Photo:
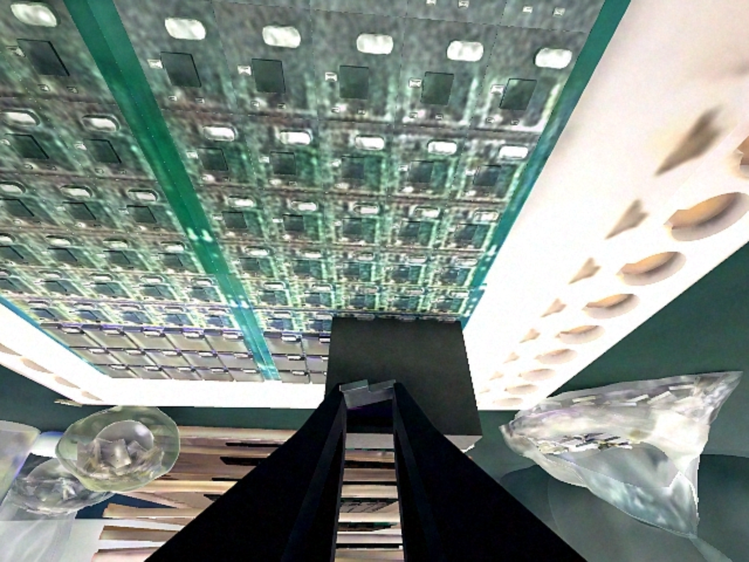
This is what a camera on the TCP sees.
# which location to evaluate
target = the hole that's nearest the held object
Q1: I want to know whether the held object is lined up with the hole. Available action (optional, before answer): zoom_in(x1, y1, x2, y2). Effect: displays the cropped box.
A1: zoom_in(300, 320, 430, 450)
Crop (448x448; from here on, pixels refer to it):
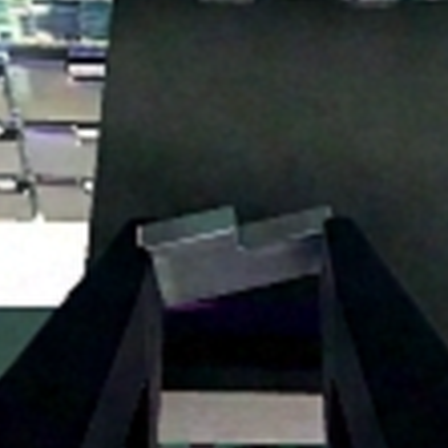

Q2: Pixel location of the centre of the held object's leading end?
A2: (242, 279)

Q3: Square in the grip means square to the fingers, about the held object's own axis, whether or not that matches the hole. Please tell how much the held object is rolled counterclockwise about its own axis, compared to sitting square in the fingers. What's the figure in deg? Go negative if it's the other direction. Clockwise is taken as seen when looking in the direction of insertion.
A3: 12.2

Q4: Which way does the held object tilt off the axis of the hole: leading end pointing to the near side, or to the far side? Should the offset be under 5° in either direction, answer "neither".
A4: neither

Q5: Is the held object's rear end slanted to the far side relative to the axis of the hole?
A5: No

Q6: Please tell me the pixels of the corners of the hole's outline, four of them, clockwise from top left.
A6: (158, 302), (355, 306), (358, 366), (155, 362)

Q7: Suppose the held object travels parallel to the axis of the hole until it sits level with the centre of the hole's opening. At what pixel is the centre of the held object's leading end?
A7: (237, 312)

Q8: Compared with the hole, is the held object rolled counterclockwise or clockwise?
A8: Counterclockwise

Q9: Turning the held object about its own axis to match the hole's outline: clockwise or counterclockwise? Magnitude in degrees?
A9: Clockwise, 12.9°

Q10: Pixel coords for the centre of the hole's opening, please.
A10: (257, 334)

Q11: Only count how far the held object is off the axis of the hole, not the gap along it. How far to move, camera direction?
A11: 1.9 mm toward the camera.

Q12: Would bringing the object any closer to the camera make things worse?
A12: No

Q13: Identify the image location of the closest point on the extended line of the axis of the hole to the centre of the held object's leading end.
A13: (263, 301)
